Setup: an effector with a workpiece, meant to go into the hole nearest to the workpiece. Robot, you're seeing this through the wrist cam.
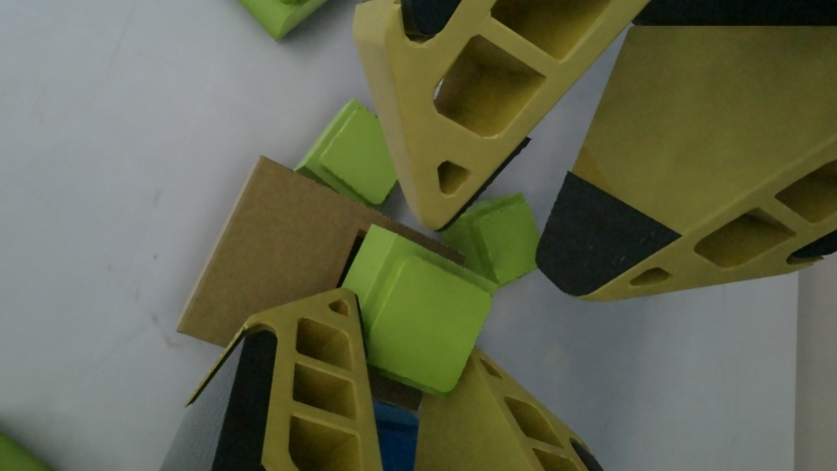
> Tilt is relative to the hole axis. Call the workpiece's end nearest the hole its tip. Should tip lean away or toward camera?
toward
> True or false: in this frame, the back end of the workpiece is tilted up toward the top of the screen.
False
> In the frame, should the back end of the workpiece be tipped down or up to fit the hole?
up
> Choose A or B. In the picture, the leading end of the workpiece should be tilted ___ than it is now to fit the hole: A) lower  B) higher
A
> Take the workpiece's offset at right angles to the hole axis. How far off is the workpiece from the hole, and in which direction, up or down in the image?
1.1 mm up
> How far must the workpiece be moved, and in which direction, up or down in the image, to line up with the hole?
1.1 mm down
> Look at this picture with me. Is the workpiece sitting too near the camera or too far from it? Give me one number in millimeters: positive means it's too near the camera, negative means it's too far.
+1.6 mm
